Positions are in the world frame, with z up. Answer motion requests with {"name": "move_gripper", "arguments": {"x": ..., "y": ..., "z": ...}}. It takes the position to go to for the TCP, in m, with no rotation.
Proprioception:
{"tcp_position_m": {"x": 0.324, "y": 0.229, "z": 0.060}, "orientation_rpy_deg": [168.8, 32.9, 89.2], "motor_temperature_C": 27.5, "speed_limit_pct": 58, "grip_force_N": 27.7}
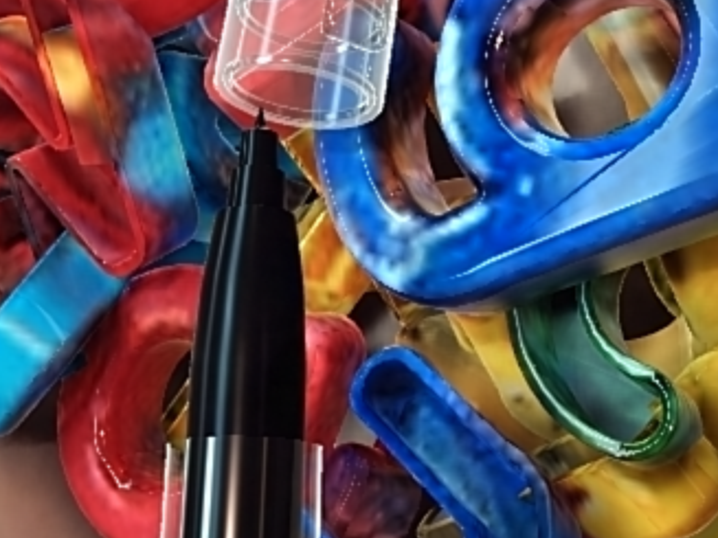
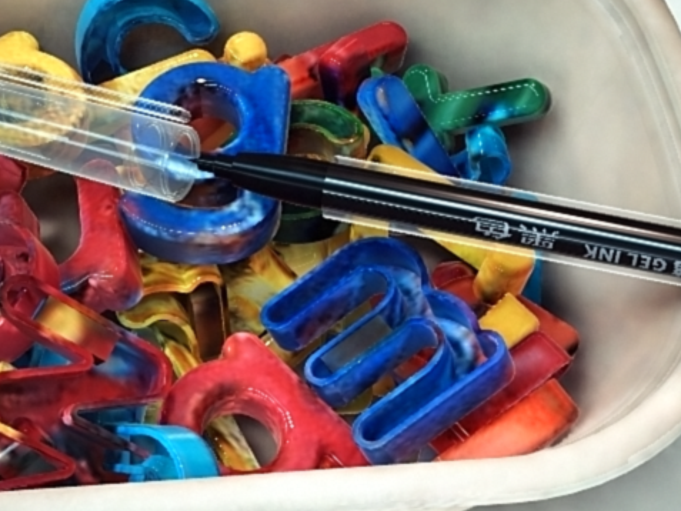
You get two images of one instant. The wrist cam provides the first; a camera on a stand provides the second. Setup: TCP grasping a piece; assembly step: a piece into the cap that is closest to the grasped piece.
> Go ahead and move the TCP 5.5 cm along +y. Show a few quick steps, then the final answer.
Now at {"x": 0.324, "y": 0.229, "z": 0.060}
Move by {"x": 0.000, "y": 0.055, "z": 0.000}
x: 0.324 + 0.000 = 0.324
y: 0.229 + 0.055 = 0.284
z: 0.060 + 0.000 = 0.060
Answer: {"name": "move_gripper", "arguments": {"x": 0.324, "y": 0.284, "z": 0.060}}
